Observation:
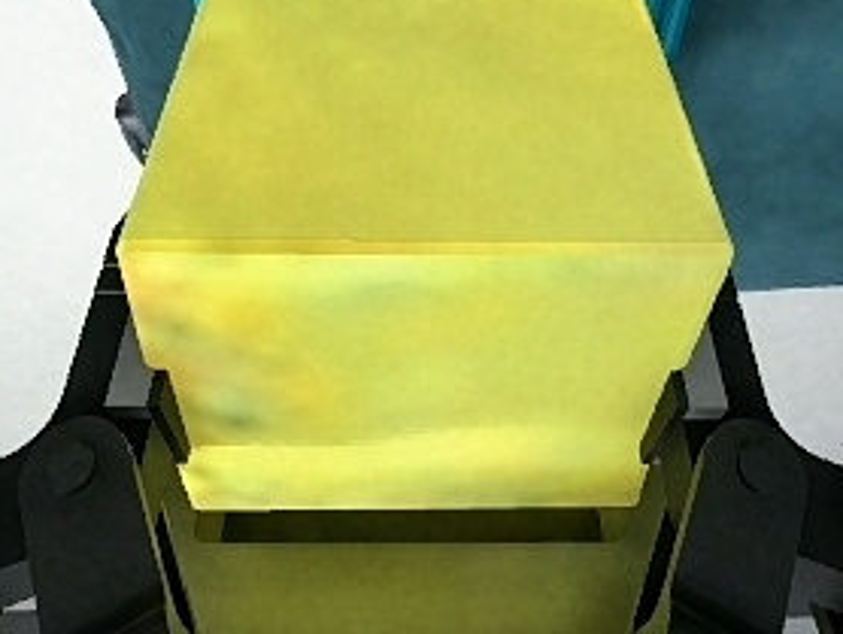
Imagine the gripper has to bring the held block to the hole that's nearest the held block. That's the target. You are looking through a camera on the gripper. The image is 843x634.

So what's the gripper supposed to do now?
It's lined up and straight, so push it straight in.

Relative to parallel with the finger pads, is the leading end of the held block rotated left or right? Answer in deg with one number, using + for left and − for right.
-0.2

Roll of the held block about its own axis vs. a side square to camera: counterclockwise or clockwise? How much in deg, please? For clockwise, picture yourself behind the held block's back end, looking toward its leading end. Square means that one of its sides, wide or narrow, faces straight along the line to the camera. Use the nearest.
Counterclockwise, 1.8°
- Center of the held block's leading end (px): [418, 315]
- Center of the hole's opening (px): [418, 336]
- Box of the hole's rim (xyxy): [190, 188, 633, 543]
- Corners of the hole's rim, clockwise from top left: [263, 188], [576, 192], [633, 542], [190, 543]
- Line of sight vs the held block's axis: 31.8°
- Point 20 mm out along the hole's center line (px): [420, 279]
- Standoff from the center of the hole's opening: 7.1 mm
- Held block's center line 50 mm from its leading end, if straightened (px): [423, 144]
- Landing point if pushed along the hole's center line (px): [417, 334]
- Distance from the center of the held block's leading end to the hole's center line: 0.5 mm
